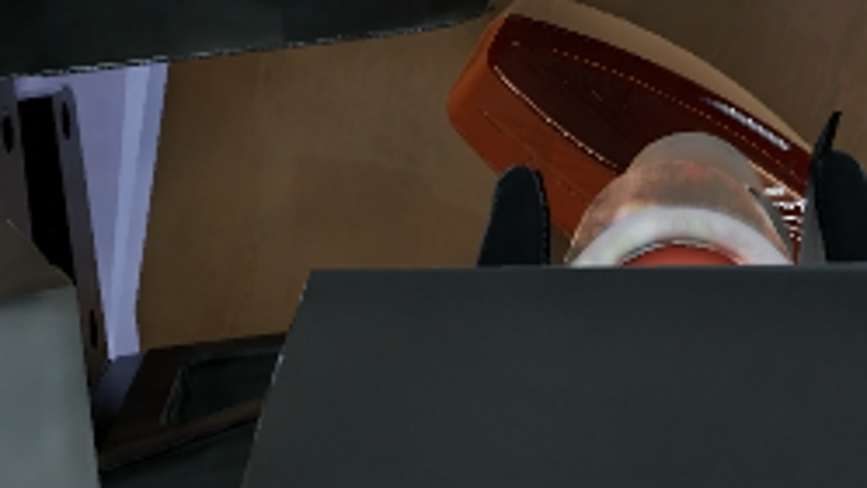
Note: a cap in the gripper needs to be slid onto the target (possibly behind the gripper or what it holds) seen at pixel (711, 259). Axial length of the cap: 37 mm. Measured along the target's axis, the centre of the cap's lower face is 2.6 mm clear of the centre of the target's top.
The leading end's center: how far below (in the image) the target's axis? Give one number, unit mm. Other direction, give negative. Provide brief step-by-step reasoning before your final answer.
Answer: Leading end at x=676, y=267, target at x=711, y=259
Gap along the axis ≈ 2.6 mm
Pushed straight on, it lands at x=674, y=261
Its miss has a component of 1.8 px toward the bottom of the picture
Scale that way ≈ 9.21 px/mm
Offset = 1.8 / 9.21 = 0.2 mm
Answer: 0.2
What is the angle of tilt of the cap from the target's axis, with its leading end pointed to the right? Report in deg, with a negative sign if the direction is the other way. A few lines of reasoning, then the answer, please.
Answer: Leading end at x=676, y=267
10 mm back along its center line: x=677, y=285
If it were straight, that would be at x=683, y=291
The difference has a component of 5.8 px to the left
At about 9.92 px/mm, that's 5.8 / 9.92 = 0.6 mm
Its rear end leans asin(0.6 / 10) = 3° that way, so its leading end points to the right
Answer: 3
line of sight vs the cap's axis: 10°
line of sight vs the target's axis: 14°
